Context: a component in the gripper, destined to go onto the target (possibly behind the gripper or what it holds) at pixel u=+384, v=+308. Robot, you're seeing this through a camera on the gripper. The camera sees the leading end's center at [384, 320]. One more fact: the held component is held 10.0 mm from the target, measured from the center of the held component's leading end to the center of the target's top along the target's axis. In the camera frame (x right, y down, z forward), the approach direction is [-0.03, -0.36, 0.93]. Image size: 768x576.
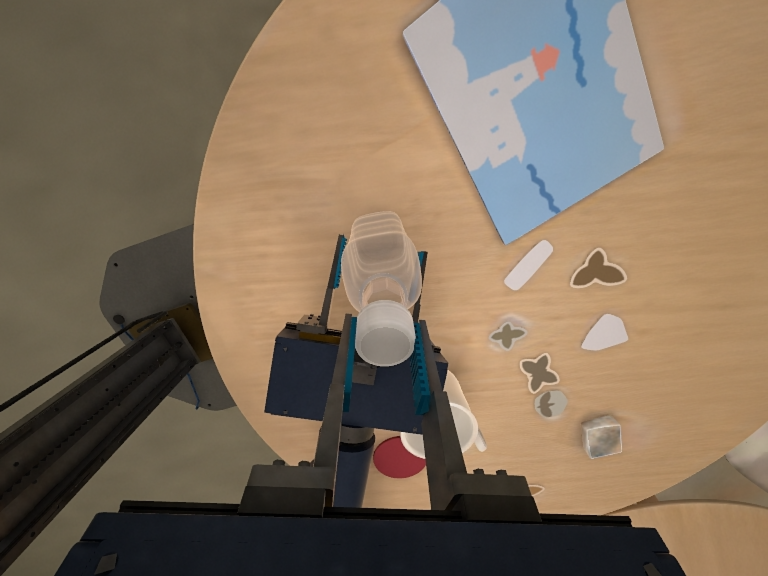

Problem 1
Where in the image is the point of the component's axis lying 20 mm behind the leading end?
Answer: [385, 344]
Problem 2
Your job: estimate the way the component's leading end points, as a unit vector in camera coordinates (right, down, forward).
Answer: [-0.02, -0.53, 0.85]
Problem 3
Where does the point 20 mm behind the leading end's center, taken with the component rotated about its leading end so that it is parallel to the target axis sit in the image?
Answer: [385, 338]
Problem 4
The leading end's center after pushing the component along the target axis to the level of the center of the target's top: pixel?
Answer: [383, 313]
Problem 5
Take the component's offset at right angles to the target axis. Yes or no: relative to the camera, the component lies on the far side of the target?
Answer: Yes
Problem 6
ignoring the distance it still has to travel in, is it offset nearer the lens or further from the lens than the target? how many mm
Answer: further from the lens, 3.4 mm
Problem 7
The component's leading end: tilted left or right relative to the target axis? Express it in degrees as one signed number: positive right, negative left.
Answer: +1.0
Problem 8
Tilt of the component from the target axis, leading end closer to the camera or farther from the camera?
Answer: Closer
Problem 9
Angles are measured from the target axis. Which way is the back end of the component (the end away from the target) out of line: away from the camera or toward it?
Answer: Away from the camera
